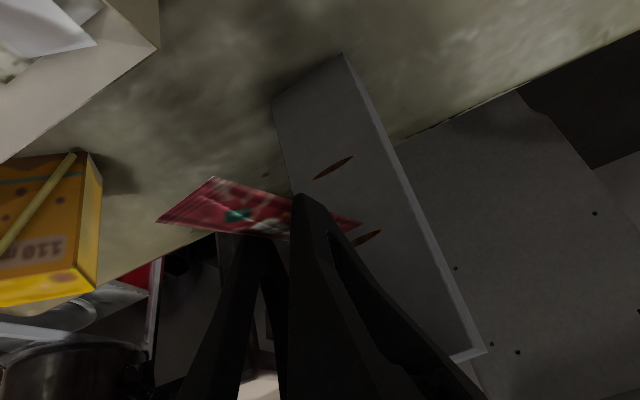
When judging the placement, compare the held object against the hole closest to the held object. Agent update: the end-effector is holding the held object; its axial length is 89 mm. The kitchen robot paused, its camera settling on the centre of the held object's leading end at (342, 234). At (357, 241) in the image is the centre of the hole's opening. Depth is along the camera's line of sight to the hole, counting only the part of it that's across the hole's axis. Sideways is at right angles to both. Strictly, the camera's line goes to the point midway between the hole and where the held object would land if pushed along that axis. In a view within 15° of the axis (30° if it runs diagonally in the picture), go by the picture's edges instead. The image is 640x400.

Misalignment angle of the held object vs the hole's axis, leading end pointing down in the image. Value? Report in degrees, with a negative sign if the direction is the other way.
-9.5

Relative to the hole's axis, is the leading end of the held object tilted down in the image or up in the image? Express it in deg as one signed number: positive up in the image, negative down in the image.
+9.5

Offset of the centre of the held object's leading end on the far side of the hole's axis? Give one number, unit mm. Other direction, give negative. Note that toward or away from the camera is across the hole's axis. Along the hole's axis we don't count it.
+2.5

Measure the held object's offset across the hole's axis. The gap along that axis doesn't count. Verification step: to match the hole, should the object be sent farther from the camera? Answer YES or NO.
NO

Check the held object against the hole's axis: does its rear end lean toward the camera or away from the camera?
toward

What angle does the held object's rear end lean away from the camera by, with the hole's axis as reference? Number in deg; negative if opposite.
-6.4

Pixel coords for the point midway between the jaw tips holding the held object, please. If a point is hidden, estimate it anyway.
(281, 219)

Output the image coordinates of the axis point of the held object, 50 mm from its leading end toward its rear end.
(272, 219)

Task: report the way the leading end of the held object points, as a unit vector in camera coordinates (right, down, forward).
[0.51, 0.18, 0.84]

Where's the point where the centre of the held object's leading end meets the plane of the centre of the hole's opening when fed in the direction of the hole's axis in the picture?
(352, 241)
